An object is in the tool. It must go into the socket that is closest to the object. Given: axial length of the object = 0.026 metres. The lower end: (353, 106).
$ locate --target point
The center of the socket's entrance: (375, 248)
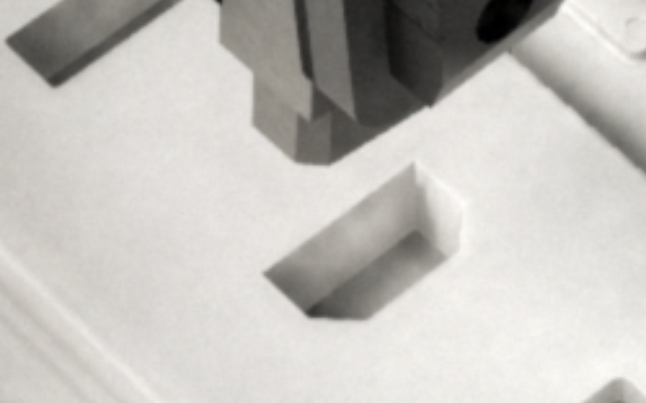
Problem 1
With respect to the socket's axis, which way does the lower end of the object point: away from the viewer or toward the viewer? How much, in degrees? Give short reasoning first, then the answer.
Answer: Lower end at (353, 106)
10 mm back along its center line: (357, 27)
If it were straight, that would be at (351, 38)
The difference has a component of 12.1 px away from the viewer
At about 9.4 px/mm, that's 12.1 / 9.4 = 1.3 mm
Its back end leans asin(1.3 / 10) = 7° that way, so its lower end points toward the viewer
So: Toward, 7°
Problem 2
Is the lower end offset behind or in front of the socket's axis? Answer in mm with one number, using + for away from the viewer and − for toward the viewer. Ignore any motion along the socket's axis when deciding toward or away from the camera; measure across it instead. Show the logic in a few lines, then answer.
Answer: Lower end at (353, 106), socket at (375, 248)
Gap along the axis ≈ 23.5 mm
Pushed straight in, it lands at (358, 257)
Its miss has a component of 7.6 px toward the viewer
Scale that way ≈ 9.09 px/mm
Offset = 7.6 / 9.09 = 0.8 mm
So: -0.8
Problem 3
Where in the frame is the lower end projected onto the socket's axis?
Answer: (371, 98)
